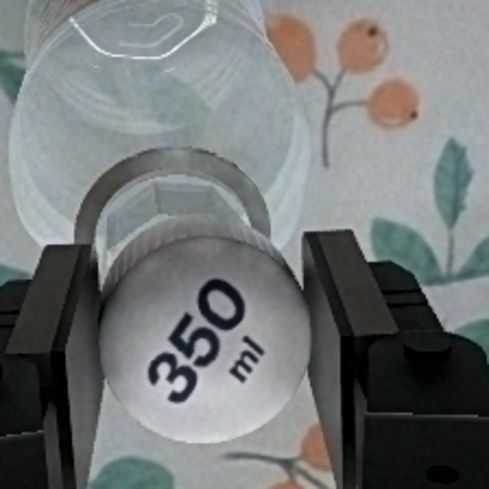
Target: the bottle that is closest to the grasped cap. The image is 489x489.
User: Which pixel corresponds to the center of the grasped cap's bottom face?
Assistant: (199, 311)

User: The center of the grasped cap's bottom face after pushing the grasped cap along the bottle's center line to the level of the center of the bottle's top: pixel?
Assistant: (195, 289)

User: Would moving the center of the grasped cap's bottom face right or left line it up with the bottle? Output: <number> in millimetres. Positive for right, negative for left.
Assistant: -2

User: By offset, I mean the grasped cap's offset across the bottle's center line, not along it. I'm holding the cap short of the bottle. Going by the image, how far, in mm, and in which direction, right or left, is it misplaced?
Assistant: 2 mm, right

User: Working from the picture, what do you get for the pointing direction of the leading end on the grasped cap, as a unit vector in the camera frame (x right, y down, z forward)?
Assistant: [-0.10, -0.13, 0.99]

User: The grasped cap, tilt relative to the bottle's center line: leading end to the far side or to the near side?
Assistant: far side

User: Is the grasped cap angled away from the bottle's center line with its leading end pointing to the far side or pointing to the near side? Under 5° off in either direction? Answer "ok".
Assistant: far side

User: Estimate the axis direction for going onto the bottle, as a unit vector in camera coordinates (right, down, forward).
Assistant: [-0.11, -0.38, 0.92]

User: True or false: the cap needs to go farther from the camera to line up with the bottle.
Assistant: False

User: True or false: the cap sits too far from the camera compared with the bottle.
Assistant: True

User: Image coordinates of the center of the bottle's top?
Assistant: (179, 282)

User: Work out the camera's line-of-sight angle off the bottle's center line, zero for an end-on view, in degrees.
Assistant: 31°
